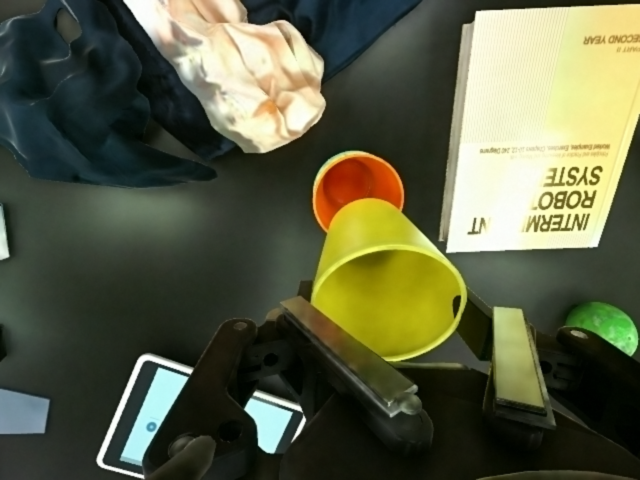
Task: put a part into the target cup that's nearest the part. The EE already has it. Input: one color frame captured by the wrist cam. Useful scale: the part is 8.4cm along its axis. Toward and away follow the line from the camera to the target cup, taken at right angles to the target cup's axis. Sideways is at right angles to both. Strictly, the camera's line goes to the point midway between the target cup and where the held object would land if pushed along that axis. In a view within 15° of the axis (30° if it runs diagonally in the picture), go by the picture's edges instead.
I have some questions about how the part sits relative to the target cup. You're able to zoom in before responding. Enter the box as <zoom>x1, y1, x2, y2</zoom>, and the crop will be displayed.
<zoom>220, 90, 460, 330</zoom>
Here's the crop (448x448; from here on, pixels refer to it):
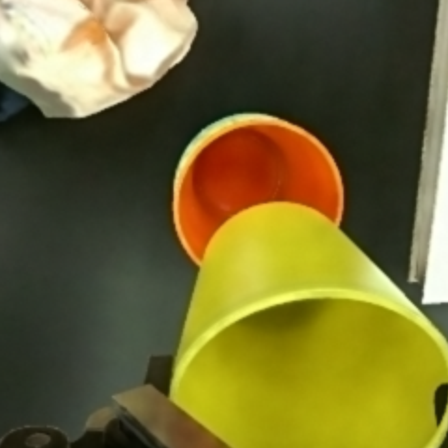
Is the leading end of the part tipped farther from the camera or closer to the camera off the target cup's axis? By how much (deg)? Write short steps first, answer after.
Leading end at (273, 264)
50 mm back along its center line: (292, 338)
If it were straight, that would be at (299, 315)
The difference has a component of 18.6 px farther from the camera
At about 2.83 px/mm, that's 18.6 / 2.83 = 6.6 mm
Its back end leans asin(6.6 / 50) = 8° that way, so its leading end points closer to the camera
Answer: closer, 8 degrees
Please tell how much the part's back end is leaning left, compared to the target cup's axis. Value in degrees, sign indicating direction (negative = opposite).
+7
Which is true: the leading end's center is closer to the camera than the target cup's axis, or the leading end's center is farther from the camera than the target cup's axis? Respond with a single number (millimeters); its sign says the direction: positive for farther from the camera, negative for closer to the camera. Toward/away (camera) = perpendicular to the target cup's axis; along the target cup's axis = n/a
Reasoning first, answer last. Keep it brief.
Leading end at (273, 264), target cup at (258, 207)
Gap along the axis ≈ 38.3 mm
Pushed straight in, it lands at (259, 237)
Its miss has a component of 26.8 px farther from the camera
Scale that way ≈ 2.08 px/mm
Offset = 26.8 / 2.08 = 12.9 mm
Answer: +12.9
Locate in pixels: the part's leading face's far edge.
(301, 311)
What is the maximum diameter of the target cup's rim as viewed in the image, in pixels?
164 px
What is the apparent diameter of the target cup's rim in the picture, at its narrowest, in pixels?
154 px
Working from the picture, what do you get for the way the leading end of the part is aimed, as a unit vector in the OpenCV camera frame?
[0.02, -0.50, 0.86]
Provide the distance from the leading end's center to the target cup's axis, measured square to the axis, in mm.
14.3 mm
